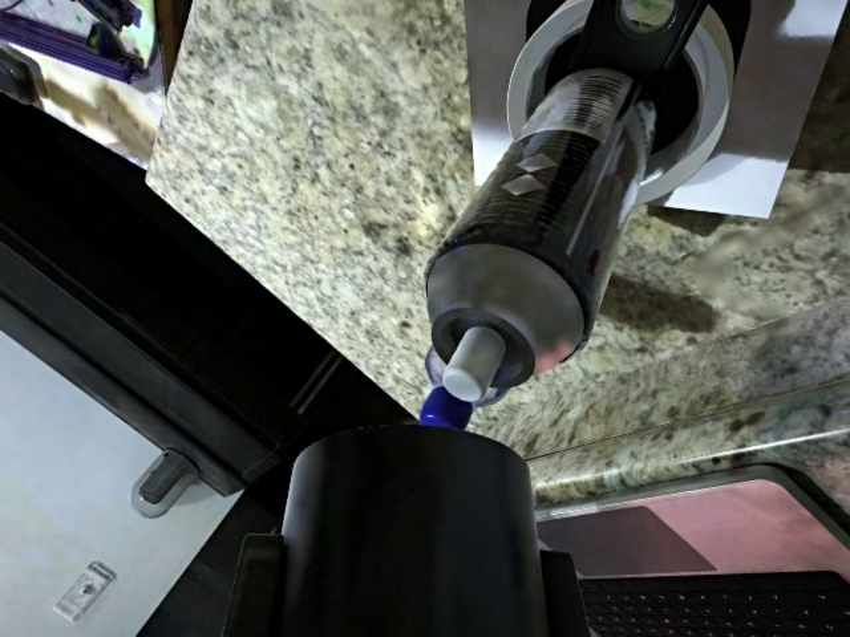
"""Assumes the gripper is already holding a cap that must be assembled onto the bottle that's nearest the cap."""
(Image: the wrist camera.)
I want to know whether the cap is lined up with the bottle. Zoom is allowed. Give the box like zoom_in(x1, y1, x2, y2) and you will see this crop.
zoom_in(210, 217, 630, 637)
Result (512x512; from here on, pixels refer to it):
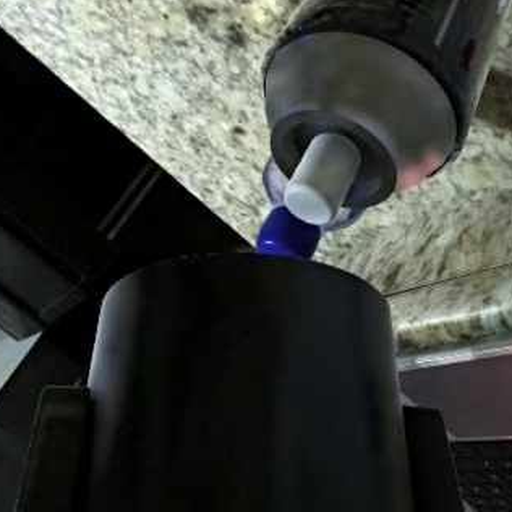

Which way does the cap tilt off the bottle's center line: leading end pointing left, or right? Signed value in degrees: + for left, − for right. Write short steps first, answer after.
Leading end at (246,320)
20 mm back along its center line: (242,440)
If it were straight, that would be at (192,425)
The difference has a component of 52.1 px right
At about 6.29 px/mm, that's 52.1 / 6.29 = 8.3 mm
Its back end leans asin(8.3 / 20) = 25° that way, so its leading end points left
Answer: +25

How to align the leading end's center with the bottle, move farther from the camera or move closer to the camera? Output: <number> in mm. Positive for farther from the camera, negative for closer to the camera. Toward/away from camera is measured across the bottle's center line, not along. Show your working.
Leading end at (246,320), bottle at (307,207)
Gap along the axis ≈ 28.3 mm
Pushed straight on, it lands at (305,206)
Its miss has a component of 0.7 px closer to the camera
Scale that way ≈ 2.76 px/mm
Offset = 0.7 / 2.76 = 0.3 mm
Answer: +0.3
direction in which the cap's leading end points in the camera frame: [0.01, -0.77, 0.64]
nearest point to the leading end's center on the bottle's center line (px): (248,322)
